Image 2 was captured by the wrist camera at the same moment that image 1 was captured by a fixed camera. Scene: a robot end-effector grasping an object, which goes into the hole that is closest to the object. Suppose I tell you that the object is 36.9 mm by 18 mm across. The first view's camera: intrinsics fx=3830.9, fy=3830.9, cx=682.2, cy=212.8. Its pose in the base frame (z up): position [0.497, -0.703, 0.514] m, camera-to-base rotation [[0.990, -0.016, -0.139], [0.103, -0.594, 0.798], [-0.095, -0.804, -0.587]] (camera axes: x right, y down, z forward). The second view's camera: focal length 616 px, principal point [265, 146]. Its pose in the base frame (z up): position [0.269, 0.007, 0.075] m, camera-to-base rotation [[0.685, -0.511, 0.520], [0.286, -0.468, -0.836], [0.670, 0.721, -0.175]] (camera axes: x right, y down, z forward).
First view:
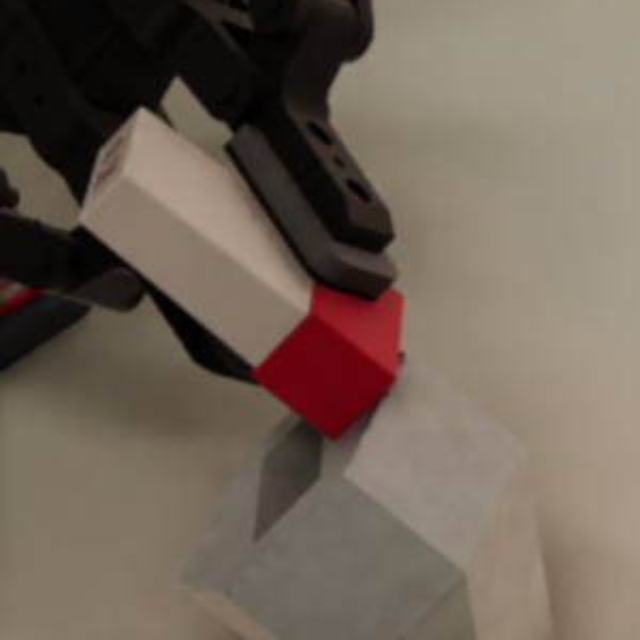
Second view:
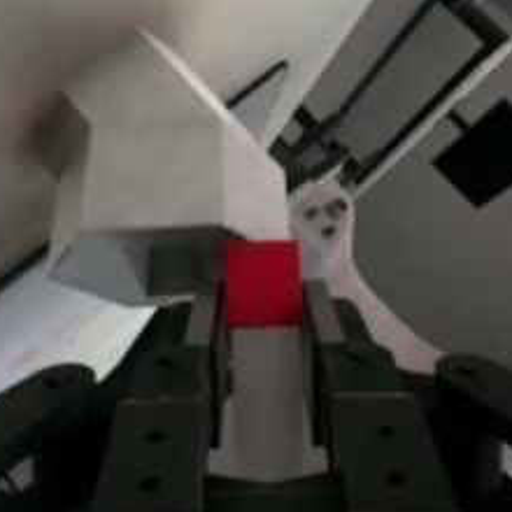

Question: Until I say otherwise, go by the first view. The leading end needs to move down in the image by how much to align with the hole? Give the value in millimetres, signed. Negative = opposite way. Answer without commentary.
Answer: 24.1

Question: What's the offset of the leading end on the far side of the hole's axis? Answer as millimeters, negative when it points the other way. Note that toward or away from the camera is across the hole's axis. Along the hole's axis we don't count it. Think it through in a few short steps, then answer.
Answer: The first view: leading end at [370, 368], hole at [290, 467]
The second view: leading end at [259, 267], hole at [169, 272]
Let g be the gap along the axis, d the offset away from the first view's camera, and s the offset downward in the first view
s ≈ -24.1 mm
In the first view it looks -0.1 mm out along the axis: 0.97 g + 0.26 d = -0.1
In the second view it looks -1.1 mm out along the axis: 0.94 g - 0.31 d + 0.17 s = -1.1
Solving: g = 1.4 mm, d = -5.5 mm
Final answer: -5.5

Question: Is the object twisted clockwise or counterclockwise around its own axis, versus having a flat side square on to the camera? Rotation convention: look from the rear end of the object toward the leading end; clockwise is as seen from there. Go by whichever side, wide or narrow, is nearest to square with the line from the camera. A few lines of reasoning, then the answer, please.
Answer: Across its leading end, its midline runs from [339, 400] to [401, 337]
Square to the camera, that would run from [341, 406] to [400, 331]
So it's rolled about 22° clockwise
Final answer: clockwise

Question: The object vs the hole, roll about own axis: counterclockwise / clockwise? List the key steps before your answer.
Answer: Across its leading end, its midline runs from [339, 400] to [401, 337]
Matched to the hole, that would run from [339, 401] to [401, 336]
So it's rolled about 2° clockwise
Final answer: clockwise

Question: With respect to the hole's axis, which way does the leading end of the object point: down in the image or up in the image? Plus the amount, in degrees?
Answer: up, 1°

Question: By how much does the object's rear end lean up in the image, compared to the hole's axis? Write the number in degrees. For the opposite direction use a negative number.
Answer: -1
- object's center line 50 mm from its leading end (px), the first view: [167, 207]
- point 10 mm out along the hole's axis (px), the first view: [250, 436]
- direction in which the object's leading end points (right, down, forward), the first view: [0.74, 0.61, 0.29]
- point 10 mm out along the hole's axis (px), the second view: [168, 309]
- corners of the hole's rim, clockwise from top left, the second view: [119, 247], [197, 242], [210, 293], [146, 297]
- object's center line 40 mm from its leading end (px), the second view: [266, 432]
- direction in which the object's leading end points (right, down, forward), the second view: [-0.04, -0.85, 0.53]
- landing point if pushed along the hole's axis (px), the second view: [259, 262]
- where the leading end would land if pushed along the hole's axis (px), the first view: [376, 373]
